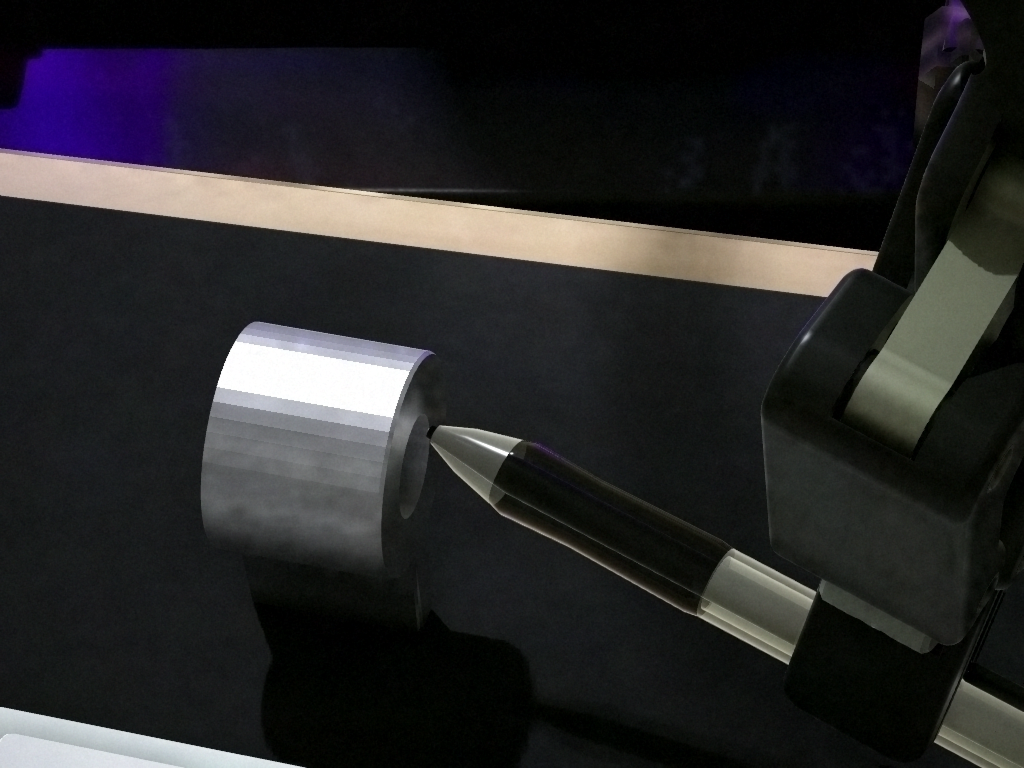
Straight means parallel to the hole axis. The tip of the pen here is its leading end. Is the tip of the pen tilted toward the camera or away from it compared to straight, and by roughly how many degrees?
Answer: Away from the camera, 4°
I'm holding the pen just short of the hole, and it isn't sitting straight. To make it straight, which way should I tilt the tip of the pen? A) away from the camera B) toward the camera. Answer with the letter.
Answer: B
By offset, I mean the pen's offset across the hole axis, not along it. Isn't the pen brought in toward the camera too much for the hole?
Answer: No
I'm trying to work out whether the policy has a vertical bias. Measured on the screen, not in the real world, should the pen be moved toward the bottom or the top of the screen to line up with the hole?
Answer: Bottom
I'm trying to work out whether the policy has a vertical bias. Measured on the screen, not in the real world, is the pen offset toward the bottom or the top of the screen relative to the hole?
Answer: Top
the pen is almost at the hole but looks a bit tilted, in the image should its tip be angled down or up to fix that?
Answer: its tip should be angled down.
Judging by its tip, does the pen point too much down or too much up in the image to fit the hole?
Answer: up
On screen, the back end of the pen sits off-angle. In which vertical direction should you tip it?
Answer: Up
